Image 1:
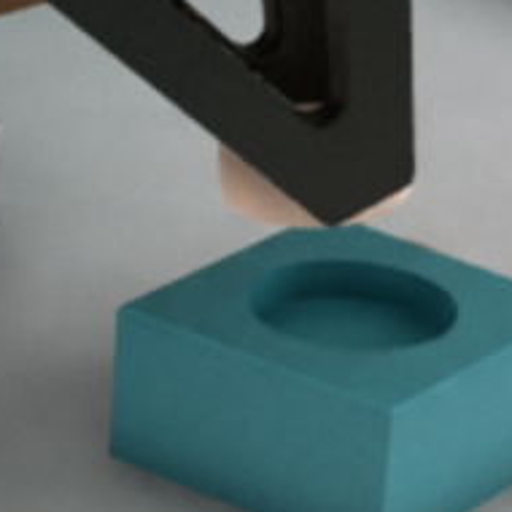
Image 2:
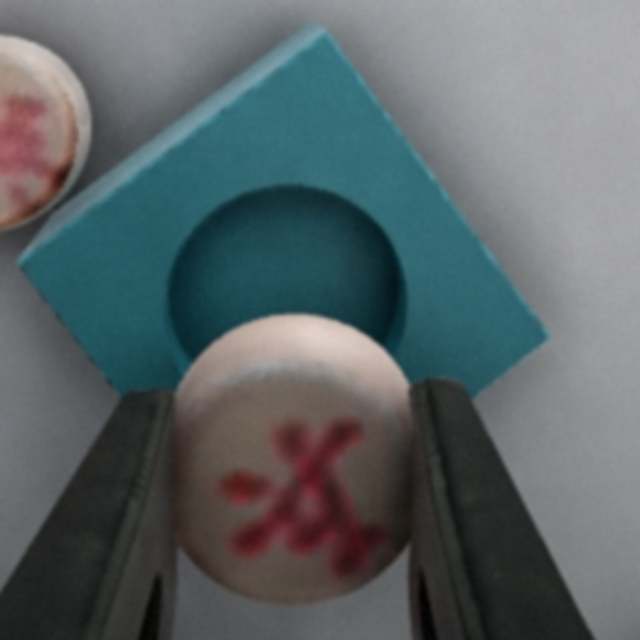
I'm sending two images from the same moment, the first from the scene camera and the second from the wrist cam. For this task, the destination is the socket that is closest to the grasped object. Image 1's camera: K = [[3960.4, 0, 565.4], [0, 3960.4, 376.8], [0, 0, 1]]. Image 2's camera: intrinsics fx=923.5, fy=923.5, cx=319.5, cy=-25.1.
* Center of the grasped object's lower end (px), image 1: (316, 198)
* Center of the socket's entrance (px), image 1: (352, 303)
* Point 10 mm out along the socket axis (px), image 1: (357, 238)
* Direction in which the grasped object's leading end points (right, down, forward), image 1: [0.01, 0.92, 0.39]
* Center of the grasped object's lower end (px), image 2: (294, 426)
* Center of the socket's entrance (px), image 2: (286, 306)
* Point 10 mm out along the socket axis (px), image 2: (291, 339)
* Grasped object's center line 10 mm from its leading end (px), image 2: (292, 488)
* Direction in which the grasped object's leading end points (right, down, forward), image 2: [-0.01, -0.10, 0.99]
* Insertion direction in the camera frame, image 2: [-0.08, -0.01, 1.00]
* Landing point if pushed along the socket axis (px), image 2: (287, 359)
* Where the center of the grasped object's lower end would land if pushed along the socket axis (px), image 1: (307, 306)
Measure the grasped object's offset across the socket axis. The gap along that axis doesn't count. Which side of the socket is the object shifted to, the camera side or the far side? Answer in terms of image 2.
The far side, 6.6 mm.
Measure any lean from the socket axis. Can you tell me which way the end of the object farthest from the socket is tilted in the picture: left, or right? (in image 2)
Left
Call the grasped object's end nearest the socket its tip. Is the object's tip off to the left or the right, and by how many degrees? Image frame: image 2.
The right, 5°
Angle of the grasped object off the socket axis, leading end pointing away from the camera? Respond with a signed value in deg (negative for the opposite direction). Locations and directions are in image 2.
-5
